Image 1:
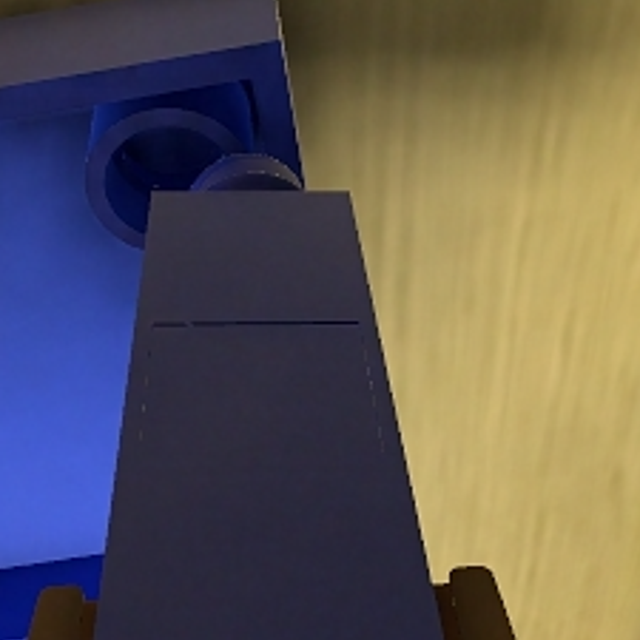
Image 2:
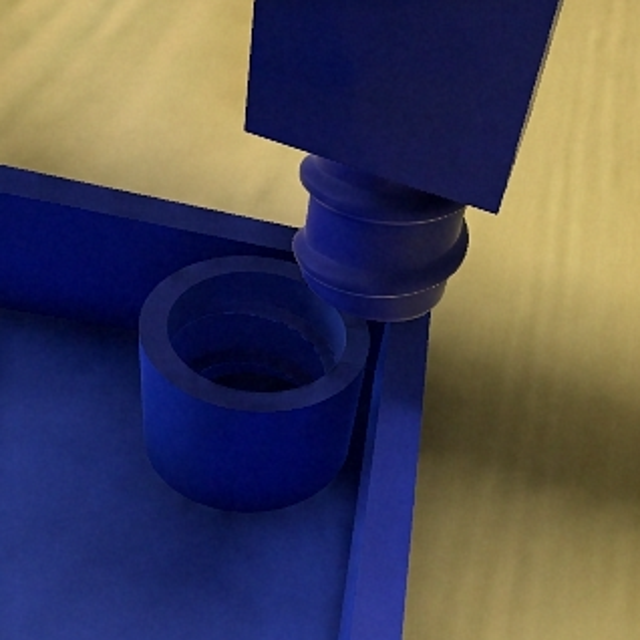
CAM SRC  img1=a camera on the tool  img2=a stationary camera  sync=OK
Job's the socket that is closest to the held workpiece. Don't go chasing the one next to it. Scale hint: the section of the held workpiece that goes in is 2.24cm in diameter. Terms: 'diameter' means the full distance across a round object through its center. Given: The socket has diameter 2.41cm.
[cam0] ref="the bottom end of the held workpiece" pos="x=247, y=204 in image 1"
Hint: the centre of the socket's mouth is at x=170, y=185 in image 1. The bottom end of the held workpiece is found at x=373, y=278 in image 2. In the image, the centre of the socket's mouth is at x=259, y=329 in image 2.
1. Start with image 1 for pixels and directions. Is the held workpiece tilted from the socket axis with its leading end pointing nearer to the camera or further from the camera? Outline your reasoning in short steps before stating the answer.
Leading end at x=247, y=204
50 mm back along its center line: x=253, y=367
If it were straight, that would be at x=259, y=399
The difference has a component of 30.4 px nearer to the camera
At about 5.36 px/mm, that's 30.4 / 5.36 = 5.7 mm
Its rear end leans asin(5.7 / 50) = 7° that way, so its leading end points further from the camera
=> Further

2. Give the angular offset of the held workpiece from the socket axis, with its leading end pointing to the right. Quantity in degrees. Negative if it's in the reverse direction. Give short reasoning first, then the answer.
Leading end at x=247, y=204
50 mm back along its center line: x=253, y=367
If it were straight, that would be at x=259, y=399
The difference has a component of 7.0 px to the left
At about 7.21 px/mm, that's 7.0 / 7.21 = 1.0 mm
Its rear end leans asin(1.0 / 50) = 1° that way, so its leading end points to the right
=> 1

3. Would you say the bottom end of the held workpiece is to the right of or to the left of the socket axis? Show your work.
Leading end at x=247, y=204, socket at x=170, y=185
Gap along the axis ≈ 13.1 mm
Pushed straight in, it lands at x=245, y=165
Its miss has a component of 75.2 px to the right
Scale that way ≈ 5.43 px/mm
Offset = 75.2 / 5.43 = 13.8 mm
=> Right

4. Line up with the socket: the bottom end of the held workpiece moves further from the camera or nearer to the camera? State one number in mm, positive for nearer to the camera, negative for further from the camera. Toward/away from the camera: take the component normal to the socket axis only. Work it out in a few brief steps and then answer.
Image 1: leading end at x=247, y=204, socket at x=170, y=185
Image 2: leading end at x=373, y=278, socket at x=259, y=329
Let g be the gap along the axis, d the offset away from image 1's camera, and s the offset to the right in image 1
s ≈ 13.8 mm
In image 1 it looks 2.6 mm out along the axis: 0.53 g + 0.85 d - 0.05 s = 2.6
In image 2 it looks 8.9 mm out along the axis: 0.69 g - 0.69 d - 0.22 s = 8.9
Solving: g = 13.0 mm, d = -4.3 mm
=> -4.3
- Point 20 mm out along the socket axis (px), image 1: x=168, y=247
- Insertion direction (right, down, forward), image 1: [-0.06, -0.64, 0.76]
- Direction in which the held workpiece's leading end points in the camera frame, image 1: [-0.05, -0.55, 0.83]
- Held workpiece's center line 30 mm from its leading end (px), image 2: x=410, y=85
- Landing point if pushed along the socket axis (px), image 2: x=361, y=339
